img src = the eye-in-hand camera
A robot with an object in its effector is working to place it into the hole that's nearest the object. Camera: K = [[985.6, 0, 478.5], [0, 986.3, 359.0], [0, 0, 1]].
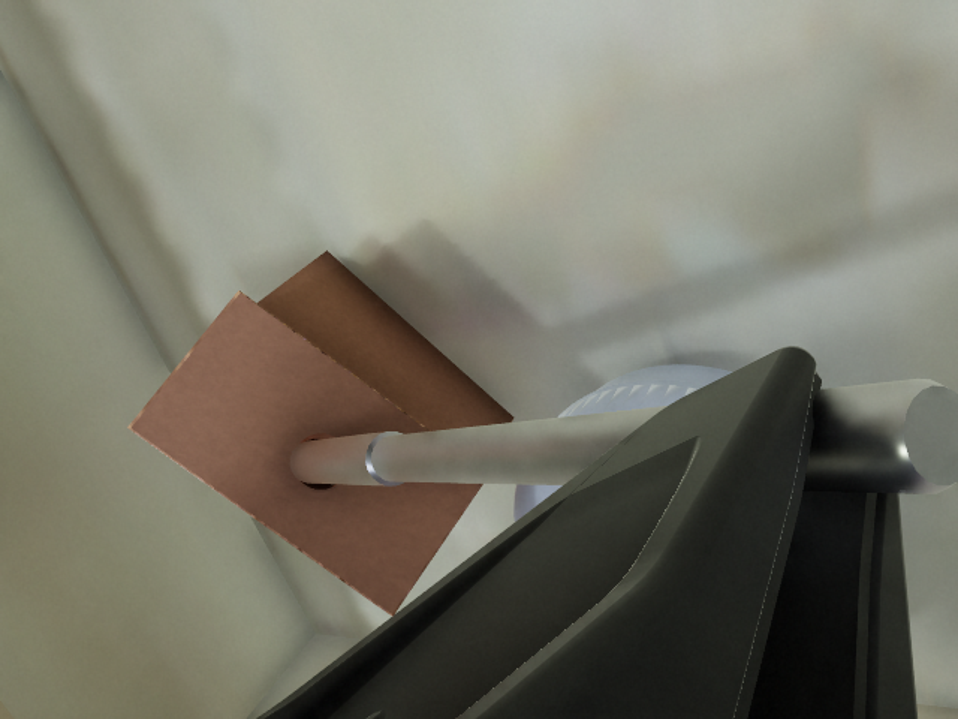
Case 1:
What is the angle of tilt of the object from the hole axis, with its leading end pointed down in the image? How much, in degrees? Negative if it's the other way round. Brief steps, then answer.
Leading end at (310, 462)
50 mm back along its center line: (393, 458)
If it were straight, that would be at (328, 441)
The difference has a component of 15.6 px down in the image
At about 6.76 px/mm, that's 15.6 / 6.76 = 2.3 mm
Its tail end leans asin(2.3 / 50) = 3° that way, so its leading end points up in the image
Final answer: -3
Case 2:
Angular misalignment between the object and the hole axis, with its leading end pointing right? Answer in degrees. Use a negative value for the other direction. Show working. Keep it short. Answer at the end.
Leading end at (310, 462)
50 mm back along its center line: (393, 458)
If it were straight, that would be at (328, 441)
The difference has a component of 65.4 px right
At about 6.75 px/mm, that's 65.4 / 6.75 = 9.7 mm
Its tail end leans asin(9.7 / 50) = 11° that way, so its leading end points left
Final answer: -11
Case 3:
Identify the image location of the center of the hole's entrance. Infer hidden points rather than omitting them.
(321, 461)
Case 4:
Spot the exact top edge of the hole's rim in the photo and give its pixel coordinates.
(321, 433)
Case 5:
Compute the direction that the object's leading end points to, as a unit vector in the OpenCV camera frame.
[-0.40, 0.10, 0.91]
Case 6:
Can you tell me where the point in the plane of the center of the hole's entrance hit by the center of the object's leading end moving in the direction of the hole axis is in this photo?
(310, 462)
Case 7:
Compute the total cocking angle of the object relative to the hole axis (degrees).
11°
